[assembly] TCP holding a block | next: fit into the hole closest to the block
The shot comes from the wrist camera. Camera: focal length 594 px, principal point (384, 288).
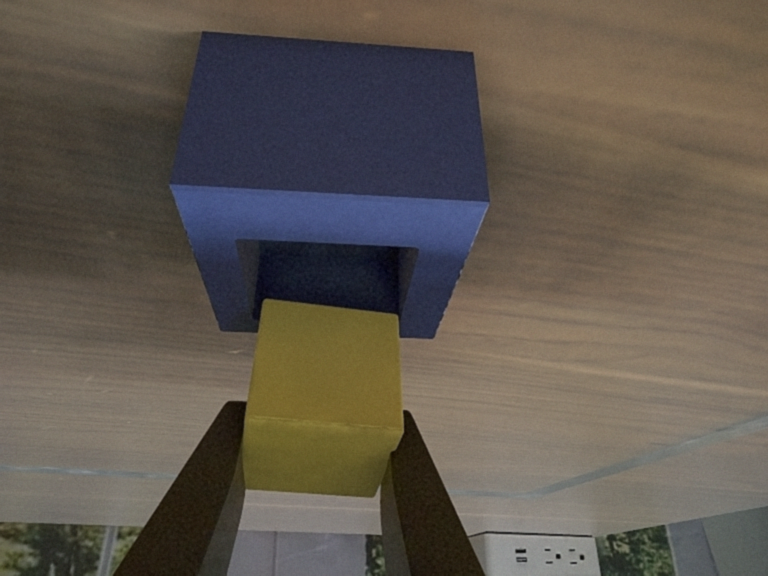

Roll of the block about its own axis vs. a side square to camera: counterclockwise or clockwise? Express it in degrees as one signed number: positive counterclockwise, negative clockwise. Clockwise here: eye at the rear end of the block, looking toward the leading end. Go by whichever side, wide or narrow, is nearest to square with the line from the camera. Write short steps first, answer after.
Across its leading end, its midline runs from (259, 339) to (385, 352)
Square to the camera, that would run from (259, 342) to (386, 349)
So it's rolled about 5° clockwise
=> -5
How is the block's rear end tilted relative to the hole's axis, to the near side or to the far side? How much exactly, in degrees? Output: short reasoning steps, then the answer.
If it were straight, the block would be seen about 67° from end-on
It's seen about 52° from end-on
Its rear end leans 67 - 52 = 15° to the near side, so its leading end points to the far side
=> near side, 15°
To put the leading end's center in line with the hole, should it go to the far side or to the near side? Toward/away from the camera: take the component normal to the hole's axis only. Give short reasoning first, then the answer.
Leading end at (323, 346), hole at (327, 287)
Gap along the axis ≈ 3.4 mm
Pushed straight in, it lands at (324, 330)
Its miss has a component of 42.3 px to the far side
Scale that way ≈ 2.42 px/mm
Offset = 42.3 / 2.42 = 17.5 mm
=> near side
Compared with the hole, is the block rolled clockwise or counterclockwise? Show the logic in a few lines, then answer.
Across its leading end, its midline runs from (259, 339) to (385, 352)
Matched to the hole, that would run from (259, 343) to (386, 348)
So it's rolled about 7° clockwise
=> clockwise
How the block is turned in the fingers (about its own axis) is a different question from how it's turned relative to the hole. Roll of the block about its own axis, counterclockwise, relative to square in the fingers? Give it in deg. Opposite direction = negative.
-5
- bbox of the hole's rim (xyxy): [234, 238, 419, 325]
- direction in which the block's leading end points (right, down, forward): [-0.02, -0.73, 0.69]
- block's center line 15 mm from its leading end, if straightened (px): (319, 421)
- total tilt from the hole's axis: 14°
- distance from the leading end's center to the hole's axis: 17.4 mm
